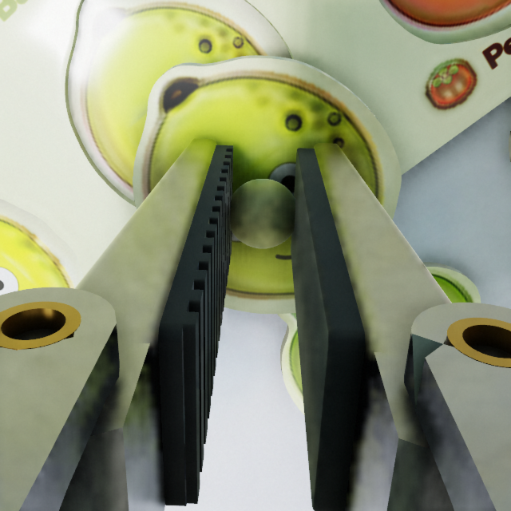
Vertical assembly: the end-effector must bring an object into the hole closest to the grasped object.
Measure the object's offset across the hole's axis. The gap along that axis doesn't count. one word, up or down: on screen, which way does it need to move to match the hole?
up

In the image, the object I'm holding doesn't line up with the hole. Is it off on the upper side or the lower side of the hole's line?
lower

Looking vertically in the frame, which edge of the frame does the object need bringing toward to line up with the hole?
The top edge

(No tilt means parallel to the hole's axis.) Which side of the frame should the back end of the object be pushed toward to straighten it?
Right

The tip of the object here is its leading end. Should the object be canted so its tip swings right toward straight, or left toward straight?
Left

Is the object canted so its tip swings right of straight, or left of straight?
Right

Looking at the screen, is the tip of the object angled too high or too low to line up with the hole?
Too high

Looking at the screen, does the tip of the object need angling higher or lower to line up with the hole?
Lower

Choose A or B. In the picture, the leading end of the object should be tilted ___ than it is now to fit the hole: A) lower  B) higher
A

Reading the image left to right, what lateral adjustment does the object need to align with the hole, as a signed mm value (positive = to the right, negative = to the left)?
-15.3 mm

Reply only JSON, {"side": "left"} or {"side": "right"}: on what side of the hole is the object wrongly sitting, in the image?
{"side": "right"}
